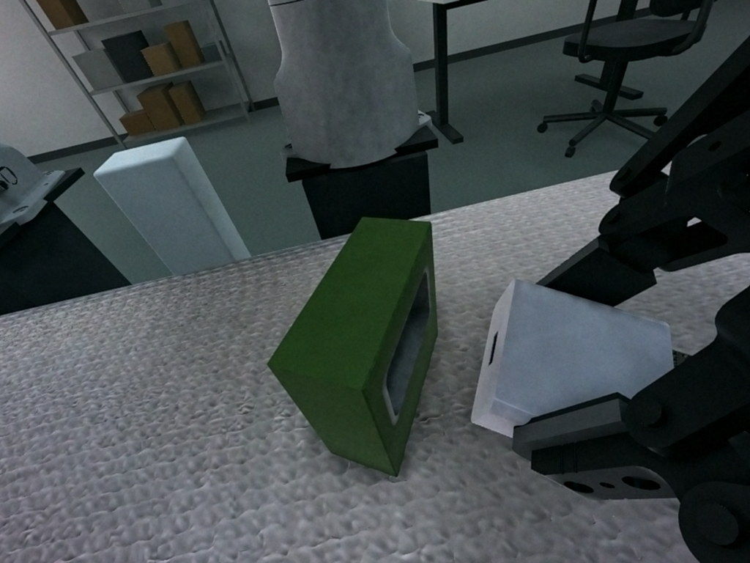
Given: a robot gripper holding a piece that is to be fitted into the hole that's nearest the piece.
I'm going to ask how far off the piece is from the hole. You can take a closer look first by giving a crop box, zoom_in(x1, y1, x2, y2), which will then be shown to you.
zoom_in(350, 160, 750, 560)
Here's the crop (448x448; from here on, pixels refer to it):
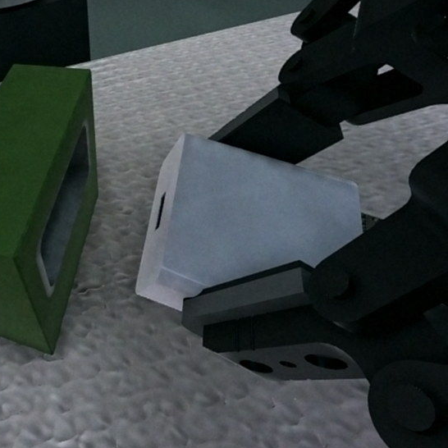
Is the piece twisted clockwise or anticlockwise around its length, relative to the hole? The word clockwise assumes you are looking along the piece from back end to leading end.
anticlockwise
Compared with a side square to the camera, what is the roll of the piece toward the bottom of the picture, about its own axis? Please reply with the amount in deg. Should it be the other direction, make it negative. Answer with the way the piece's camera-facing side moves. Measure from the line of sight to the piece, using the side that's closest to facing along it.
-25
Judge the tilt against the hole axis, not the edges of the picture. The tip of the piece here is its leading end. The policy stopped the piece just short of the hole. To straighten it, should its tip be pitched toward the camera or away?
Its tip should be pitched away from the camera.
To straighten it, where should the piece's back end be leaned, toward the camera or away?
It should be leaned toward the camera.
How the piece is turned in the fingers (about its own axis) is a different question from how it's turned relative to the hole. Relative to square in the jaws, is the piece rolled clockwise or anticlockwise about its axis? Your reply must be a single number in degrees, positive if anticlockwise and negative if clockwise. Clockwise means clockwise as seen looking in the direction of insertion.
10
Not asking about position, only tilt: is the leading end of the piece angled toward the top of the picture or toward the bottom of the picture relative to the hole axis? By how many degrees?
up, 8°
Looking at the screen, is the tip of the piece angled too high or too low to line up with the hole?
Too high
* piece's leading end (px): (160, 211)
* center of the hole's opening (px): (69, 201)
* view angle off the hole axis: 77°
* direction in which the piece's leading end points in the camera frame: [-0.94, -0.30, 0.19]
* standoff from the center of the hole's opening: 0.0301 m
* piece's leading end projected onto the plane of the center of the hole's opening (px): (68, 193)
